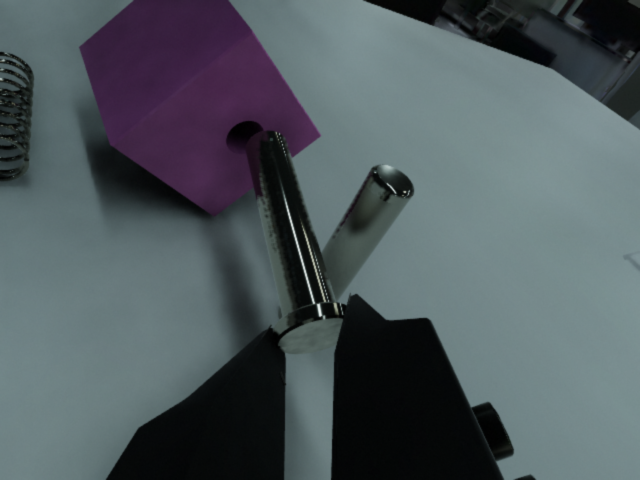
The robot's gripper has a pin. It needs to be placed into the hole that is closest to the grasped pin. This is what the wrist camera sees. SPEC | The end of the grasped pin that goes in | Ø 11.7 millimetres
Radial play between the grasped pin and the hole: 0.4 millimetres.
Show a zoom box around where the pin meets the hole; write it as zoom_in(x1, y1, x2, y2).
zoom_in(100, 20, 400, 320)
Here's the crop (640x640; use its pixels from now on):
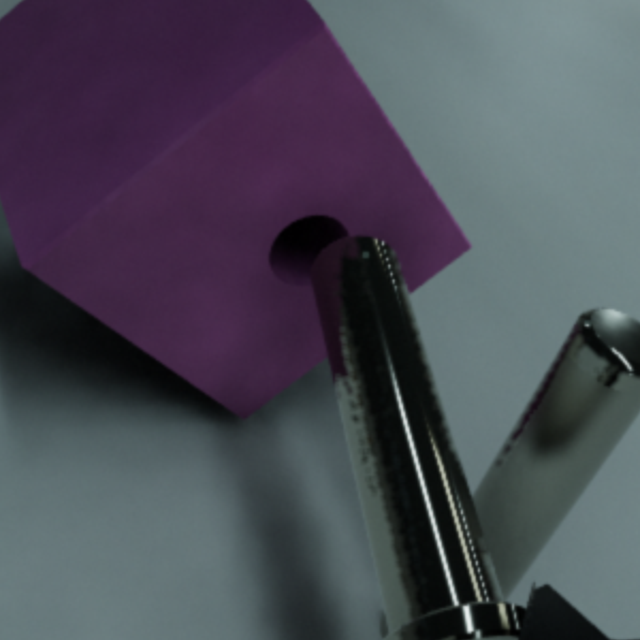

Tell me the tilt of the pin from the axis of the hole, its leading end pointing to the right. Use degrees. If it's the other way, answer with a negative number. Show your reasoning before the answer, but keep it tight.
Leading end at [354, 266]
50 mm back along its center line: [442, 599]
If it were straight, that would be at [542, 564]
The difference has a component of 102.9 px to the left
At about 9.88 px/mm, that's 102.9 / 9.88 = 10.4 mm
Its tail end leans asin(10.4 / 50) = 12° that way, so its leading end points to the right
So: +12

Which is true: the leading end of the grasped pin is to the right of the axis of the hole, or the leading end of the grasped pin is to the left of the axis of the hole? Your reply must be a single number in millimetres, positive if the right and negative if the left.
+4.1

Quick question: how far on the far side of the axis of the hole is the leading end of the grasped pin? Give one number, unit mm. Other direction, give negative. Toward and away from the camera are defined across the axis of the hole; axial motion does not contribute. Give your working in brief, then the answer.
Leading end at [354, 266], hole at [310, 251]
Gap along the axis ≈ 14.0 mm
Pushed straight in, it lands at [315, 205]
Its miss has a component of 36.8 px nearer to the camera
Scale that way ≈ 5.55 px/mm
Offset = 36.8 / 5.55 = 6.6 mm
So: -6.6

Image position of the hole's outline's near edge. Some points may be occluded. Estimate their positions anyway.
[291, 222]

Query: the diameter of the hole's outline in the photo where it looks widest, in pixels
85

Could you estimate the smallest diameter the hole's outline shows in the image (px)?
65

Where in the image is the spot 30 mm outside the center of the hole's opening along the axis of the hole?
[394, 392]

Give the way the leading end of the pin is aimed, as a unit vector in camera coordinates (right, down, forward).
[-0.25, -0.79, 0.56]
